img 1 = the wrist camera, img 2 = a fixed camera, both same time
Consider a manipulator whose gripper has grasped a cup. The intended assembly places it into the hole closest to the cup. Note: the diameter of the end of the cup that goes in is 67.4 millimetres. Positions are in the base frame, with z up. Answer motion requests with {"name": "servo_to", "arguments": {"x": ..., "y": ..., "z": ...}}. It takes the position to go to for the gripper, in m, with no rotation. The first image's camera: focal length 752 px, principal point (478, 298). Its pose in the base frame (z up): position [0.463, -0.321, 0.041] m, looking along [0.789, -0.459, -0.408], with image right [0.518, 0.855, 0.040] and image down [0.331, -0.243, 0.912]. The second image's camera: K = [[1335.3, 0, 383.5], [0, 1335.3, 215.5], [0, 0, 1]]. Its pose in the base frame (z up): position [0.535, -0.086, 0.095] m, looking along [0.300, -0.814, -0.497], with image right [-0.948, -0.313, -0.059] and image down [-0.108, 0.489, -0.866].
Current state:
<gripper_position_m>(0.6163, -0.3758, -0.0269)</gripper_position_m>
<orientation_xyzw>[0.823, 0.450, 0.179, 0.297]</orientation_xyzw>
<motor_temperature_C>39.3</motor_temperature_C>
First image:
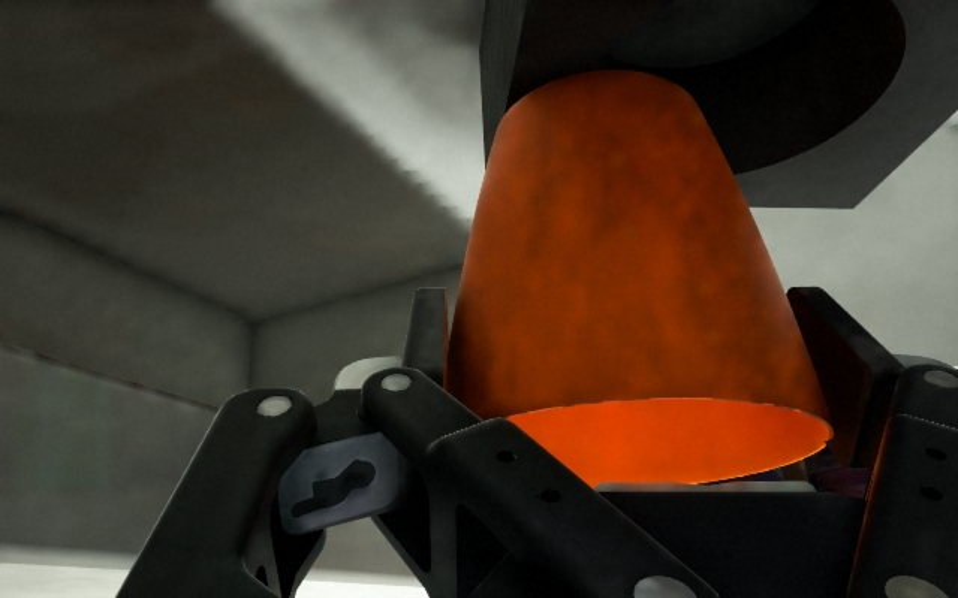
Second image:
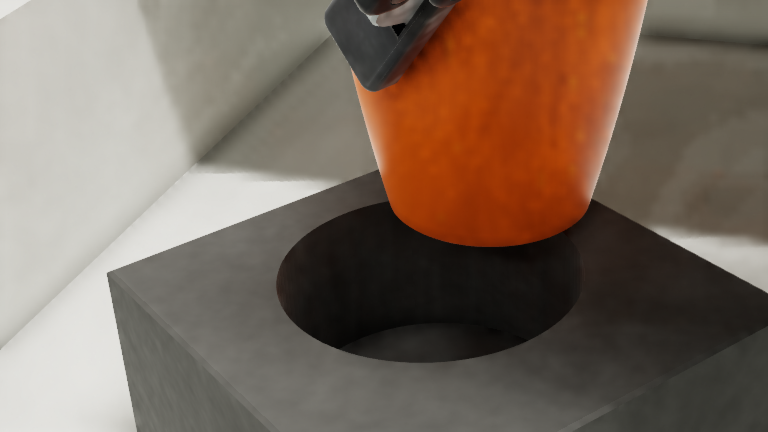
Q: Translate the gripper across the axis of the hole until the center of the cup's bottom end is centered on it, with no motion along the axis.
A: {"name": "servo_to", "arguments": {"x": 0.6224, "y": -0.3430, "z": -0.0269}}
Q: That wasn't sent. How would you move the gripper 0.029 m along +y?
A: {"name": "servo_to", "arguments": {"x": 0.6163, "y": -0.3468, "z": -0.0269}}
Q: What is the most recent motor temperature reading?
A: 39.3 C
